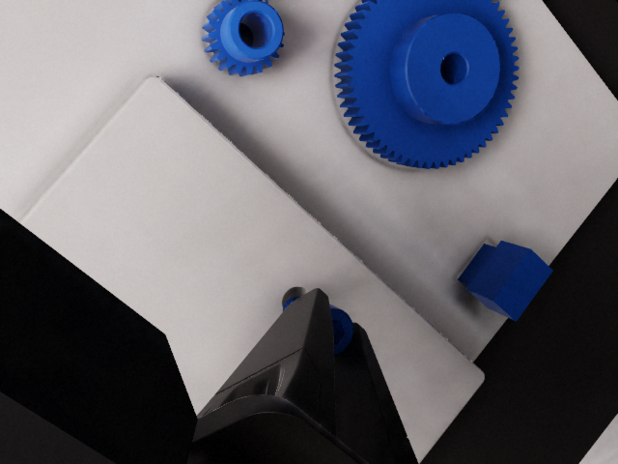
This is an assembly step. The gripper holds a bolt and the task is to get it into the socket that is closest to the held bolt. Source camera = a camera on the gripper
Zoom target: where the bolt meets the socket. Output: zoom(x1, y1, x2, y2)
zoom(250, 250, 350, 350)
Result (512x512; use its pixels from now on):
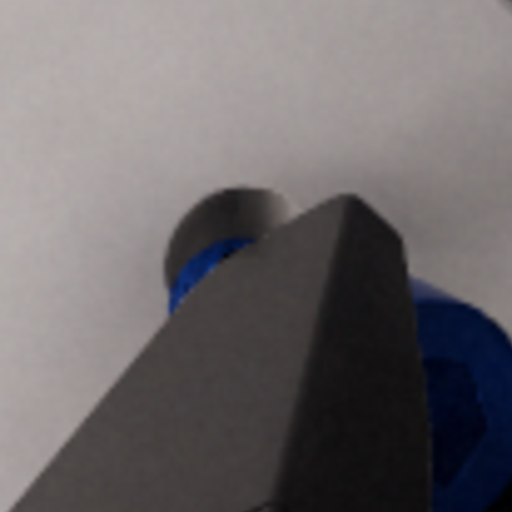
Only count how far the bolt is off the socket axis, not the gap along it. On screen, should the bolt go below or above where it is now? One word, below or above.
above
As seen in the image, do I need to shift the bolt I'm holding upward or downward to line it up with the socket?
upward
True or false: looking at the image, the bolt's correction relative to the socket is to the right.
True
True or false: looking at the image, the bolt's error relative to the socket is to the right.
False
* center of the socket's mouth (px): (240, 262)
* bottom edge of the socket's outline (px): (240, 335)
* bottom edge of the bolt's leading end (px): (233, 371)
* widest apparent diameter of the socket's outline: 152 px
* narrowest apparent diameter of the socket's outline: 136 px
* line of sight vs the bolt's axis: 24.2°
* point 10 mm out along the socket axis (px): (296, 309)
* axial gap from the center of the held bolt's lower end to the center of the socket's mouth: 2.1 mm
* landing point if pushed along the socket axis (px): (220, 293)
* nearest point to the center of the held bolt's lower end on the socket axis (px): (251, 271)
